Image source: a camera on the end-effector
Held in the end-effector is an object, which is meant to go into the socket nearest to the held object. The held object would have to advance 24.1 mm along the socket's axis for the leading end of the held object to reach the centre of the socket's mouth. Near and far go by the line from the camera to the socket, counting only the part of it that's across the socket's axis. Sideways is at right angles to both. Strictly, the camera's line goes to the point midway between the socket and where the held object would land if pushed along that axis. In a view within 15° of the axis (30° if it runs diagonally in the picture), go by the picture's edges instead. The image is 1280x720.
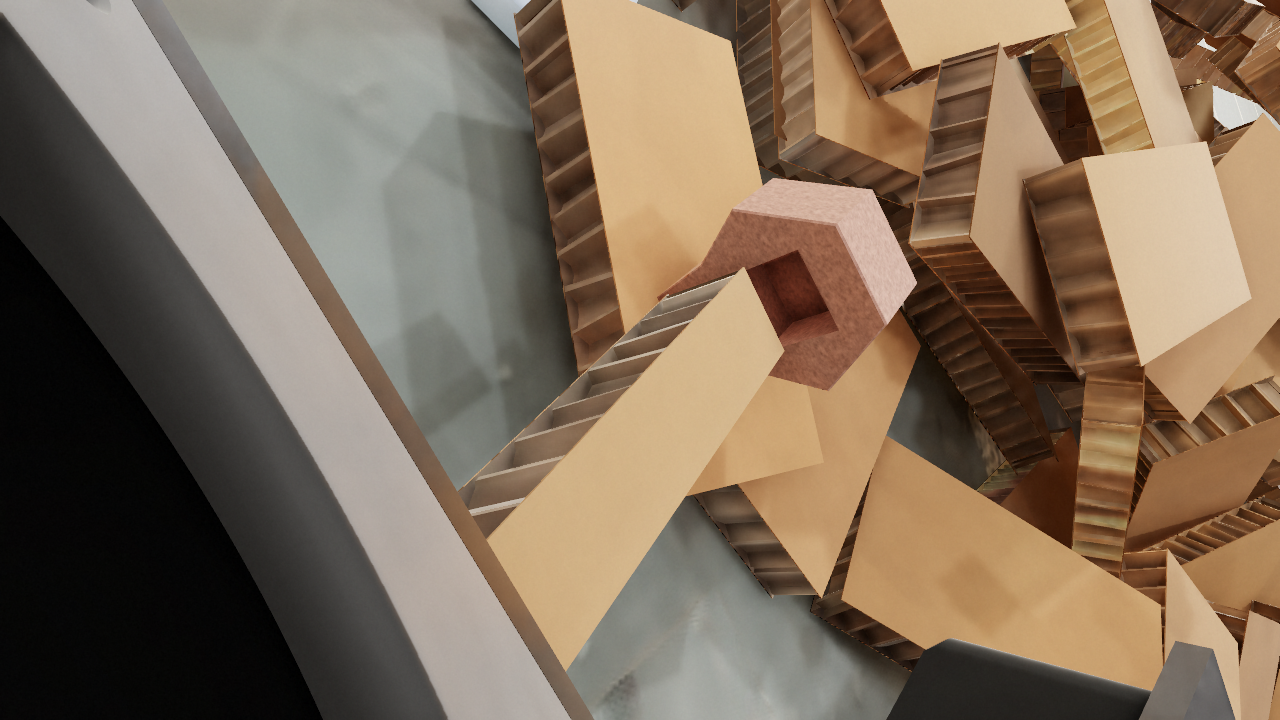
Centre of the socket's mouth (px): (781, 303)
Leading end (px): (724, 322)
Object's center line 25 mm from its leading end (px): (687, 365)
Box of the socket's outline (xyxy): [726, 249, 839, 351]
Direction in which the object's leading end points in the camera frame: [0.46, -0.47, 0.75]
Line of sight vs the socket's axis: 36°
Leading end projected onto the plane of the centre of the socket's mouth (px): (762, 285)
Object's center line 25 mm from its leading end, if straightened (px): (677, 366)

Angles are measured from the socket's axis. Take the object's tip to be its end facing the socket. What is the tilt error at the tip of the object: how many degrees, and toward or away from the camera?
6° away from the camera

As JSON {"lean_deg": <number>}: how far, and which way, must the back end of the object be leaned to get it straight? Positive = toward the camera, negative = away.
{"lean_deg": -6}

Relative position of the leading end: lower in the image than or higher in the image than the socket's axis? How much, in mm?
7.6 mm higher

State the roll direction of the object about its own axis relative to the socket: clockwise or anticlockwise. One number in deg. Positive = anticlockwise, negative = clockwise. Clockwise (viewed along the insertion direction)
-3

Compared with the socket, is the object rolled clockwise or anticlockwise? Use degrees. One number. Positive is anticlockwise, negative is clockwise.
-3

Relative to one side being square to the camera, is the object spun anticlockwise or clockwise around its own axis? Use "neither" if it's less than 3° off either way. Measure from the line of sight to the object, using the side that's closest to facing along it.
Clockwise

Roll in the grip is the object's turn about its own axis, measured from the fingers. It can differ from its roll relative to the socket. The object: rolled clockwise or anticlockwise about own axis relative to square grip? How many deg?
1° anticlockwise
